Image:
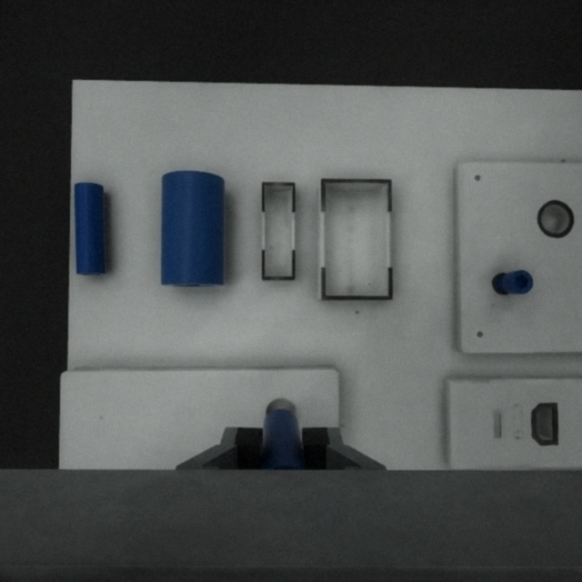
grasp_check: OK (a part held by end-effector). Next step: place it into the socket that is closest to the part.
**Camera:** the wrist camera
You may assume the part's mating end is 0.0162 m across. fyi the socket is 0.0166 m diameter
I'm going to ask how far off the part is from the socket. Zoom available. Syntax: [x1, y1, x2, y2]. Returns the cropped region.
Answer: [230, 340, 360, 470]
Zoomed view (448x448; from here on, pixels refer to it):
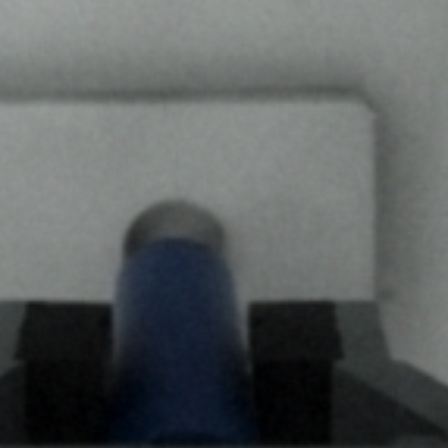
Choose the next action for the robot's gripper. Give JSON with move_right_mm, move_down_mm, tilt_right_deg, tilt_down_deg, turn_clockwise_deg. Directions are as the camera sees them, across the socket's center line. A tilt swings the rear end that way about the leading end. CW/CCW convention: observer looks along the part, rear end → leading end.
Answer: {"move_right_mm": 0.9, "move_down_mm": 4.8, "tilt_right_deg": 0, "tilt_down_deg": -9, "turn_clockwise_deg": 0}
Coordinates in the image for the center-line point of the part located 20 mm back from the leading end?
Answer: (178, 367)
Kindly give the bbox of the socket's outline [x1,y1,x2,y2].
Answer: [123, 200, 228, 307]
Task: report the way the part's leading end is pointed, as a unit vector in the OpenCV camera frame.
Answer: [-0.04, -0.12, 0.99]
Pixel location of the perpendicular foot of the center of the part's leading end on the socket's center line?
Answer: (182, 332)
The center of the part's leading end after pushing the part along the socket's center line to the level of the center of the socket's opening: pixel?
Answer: (170, 223)
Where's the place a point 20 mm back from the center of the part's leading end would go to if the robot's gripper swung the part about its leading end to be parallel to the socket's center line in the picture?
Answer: (178, 342)
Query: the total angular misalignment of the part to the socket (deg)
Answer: 9
